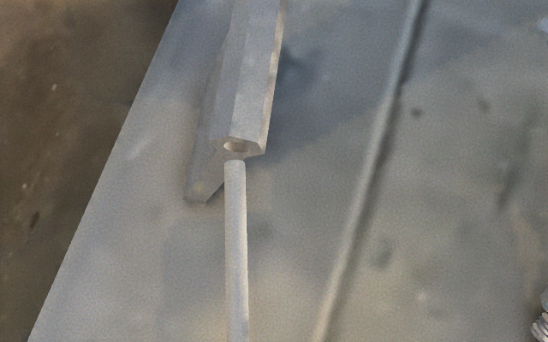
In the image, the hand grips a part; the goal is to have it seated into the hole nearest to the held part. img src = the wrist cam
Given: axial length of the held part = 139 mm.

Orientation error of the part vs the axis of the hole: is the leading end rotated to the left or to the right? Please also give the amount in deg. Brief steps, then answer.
Leading end at (234, 162)
30 mm back along its center line: (237, 306)
If it were straight, that would be at (210, 305)
The difference has a component of 27.0 px to the right
At about 5.15 px/mm, that's 27.0 / 5.15 = 5.2 mm
Its back end leans asin(5.2 / 30) = 10° that way, so its leading end points to the left
=> left, 10°
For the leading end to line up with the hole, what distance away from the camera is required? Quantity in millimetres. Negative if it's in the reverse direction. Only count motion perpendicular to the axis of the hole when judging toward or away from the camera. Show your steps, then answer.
Leading end at (234, 162), hole at (237, 147)
Gap along the axis ≈ 7.7 mm
Pushed straight in, it lands at (240, 129)
Its miss has a component of 18.4 px nearer to the camera
Scale that way ≈ 1.65 px/mm
Offset = 18.4 / 1.65 = 11.2 mm
=> +11.2
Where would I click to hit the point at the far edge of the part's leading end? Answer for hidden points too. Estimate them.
(234, 166)
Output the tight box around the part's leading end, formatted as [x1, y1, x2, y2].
[224, 158, 245, 166]
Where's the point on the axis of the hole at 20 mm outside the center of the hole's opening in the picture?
(223, 230)
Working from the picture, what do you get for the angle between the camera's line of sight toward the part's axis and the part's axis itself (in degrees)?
69°
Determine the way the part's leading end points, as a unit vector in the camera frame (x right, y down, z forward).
[-0.04, -0.94, 0.34]
